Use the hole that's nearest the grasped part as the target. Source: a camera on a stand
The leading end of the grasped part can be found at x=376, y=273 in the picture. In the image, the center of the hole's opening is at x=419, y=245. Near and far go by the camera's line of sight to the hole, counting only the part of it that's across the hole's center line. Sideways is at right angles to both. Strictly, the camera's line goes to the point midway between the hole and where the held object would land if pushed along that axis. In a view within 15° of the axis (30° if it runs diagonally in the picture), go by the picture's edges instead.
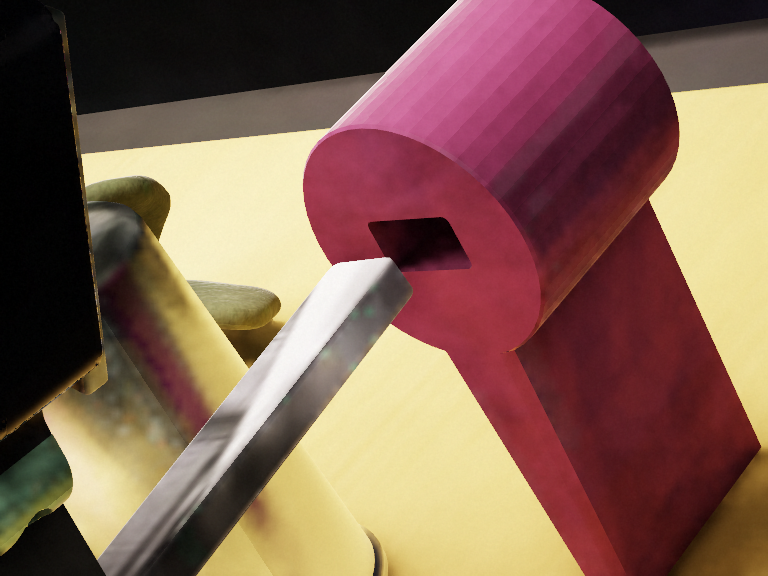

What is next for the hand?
Swing the grasped part's tail end 3.6° left, pivoting on its leading end. Twist it 5.2° clockwise, as seen from its tail end. Shift the grasped part 2 mm right. Then push it straight in.
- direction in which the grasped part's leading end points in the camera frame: [0.51, -0.65, 0.56]
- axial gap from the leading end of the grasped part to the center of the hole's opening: 10 mm
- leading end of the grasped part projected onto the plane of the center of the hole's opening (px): x=409, y=237
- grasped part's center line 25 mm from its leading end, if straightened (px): x=289, y=367
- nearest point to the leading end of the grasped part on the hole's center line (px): x=385, y=281
